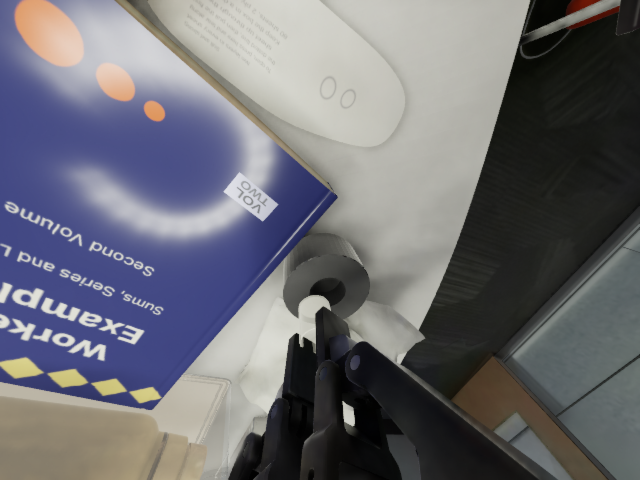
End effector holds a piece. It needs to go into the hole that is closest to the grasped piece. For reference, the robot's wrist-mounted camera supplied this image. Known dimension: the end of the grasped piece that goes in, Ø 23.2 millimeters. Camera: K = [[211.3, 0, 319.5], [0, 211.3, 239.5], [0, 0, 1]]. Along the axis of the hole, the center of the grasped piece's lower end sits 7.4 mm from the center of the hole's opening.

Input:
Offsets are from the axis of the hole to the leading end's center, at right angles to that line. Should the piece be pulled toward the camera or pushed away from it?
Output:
pulled
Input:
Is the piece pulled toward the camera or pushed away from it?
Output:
pushed
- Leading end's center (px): (314, 306)
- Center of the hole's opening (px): (327, 292)
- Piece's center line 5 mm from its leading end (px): (314, 311)
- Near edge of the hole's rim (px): (324, 278)
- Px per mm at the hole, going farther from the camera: 1.0
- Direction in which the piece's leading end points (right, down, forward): [-0.12, -0.45, 0.89]
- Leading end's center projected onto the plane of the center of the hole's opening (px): (312, 299)
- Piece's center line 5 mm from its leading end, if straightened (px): (314, 311)
